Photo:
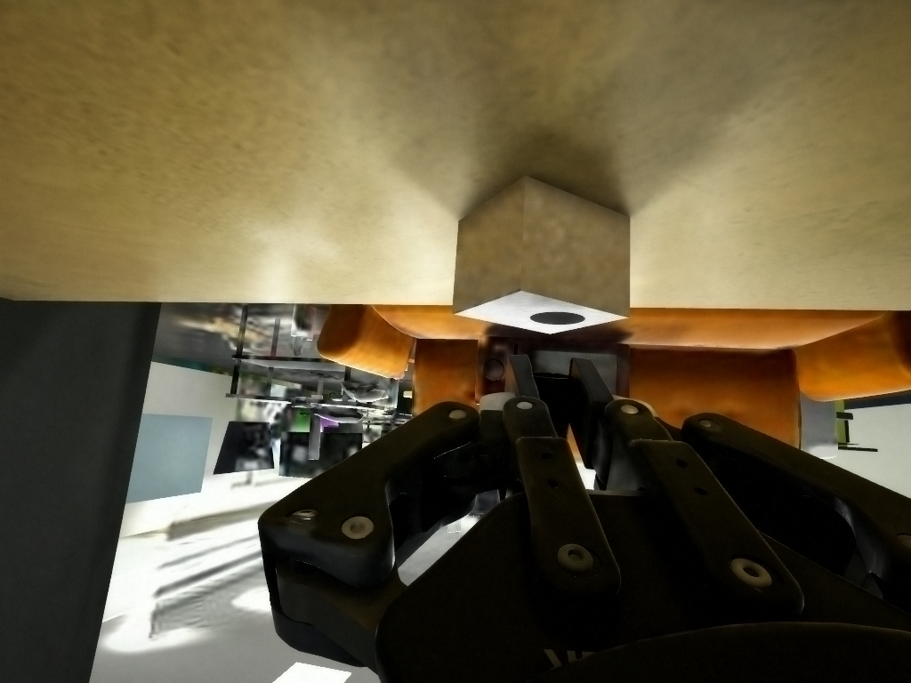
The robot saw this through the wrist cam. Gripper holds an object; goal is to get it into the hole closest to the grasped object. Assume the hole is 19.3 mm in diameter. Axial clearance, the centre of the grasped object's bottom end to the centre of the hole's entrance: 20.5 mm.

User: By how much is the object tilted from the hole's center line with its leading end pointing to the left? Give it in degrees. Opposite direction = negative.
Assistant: -2
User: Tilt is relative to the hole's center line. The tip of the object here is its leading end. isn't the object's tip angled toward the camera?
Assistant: yes
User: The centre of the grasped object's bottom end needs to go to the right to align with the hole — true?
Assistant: yes
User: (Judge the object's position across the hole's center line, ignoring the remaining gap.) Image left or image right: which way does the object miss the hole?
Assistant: Image left
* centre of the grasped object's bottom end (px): [549, 375]
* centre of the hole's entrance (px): [557, 318]
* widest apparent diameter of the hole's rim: 55 px
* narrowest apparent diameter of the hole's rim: 13 px
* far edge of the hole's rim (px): [556, 324]
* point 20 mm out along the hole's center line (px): [555, 374]
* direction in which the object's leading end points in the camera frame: [0.05, -1.00, -0.06]
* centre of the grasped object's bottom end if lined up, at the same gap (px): [555, 375]
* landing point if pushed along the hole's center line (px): [551, 318]
